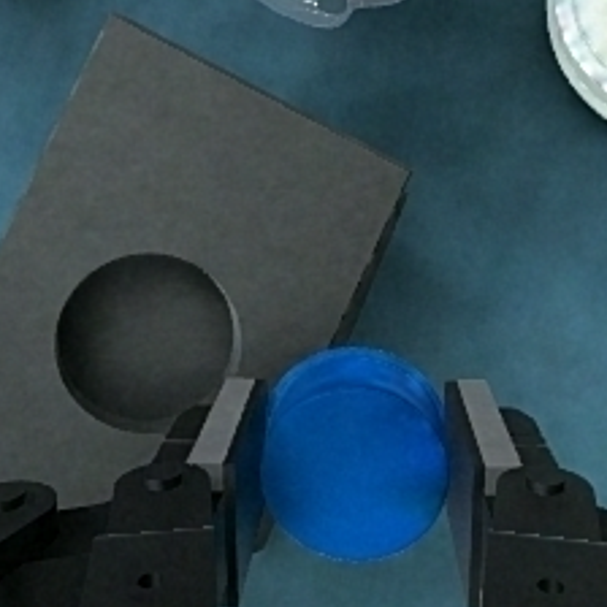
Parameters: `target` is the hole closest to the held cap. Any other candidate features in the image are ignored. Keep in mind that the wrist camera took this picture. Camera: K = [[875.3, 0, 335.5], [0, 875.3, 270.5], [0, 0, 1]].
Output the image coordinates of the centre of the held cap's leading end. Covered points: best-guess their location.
(355, 432)
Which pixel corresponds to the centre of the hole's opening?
(150, 344)
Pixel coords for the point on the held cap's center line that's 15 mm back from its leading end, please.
(355, 472)
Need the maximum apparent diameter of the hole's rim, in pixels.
187 px
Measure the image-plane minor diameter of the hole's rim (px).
180 px
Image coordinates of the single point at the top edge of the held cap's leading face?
(355, 344)
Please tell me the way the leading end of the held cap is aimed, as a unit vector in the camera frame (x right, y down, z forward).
[0.02, -0.24, 0.97]
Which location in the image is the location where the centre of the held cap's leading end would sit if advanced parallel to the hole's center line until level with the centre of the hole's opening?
(327, 406)
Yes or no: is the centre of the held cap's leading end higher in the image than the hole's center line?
No
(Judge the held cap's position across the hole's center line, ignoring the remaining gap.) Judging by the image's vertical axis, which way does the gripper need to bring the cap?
Up
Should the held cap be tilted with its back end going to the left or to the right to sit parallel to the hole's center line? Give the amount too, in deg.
Right, 16°
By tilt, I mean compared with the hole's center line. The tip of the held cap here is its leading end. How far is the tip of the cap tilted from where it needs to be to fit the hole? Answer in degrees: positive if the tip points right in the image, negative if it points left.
+16°
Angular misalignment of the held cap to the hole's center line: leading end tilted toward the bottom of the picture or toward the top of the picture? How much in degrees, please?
Up, 9°
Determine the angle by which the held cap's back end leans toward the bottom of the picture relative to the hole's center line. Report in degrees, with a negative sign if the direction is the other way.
9
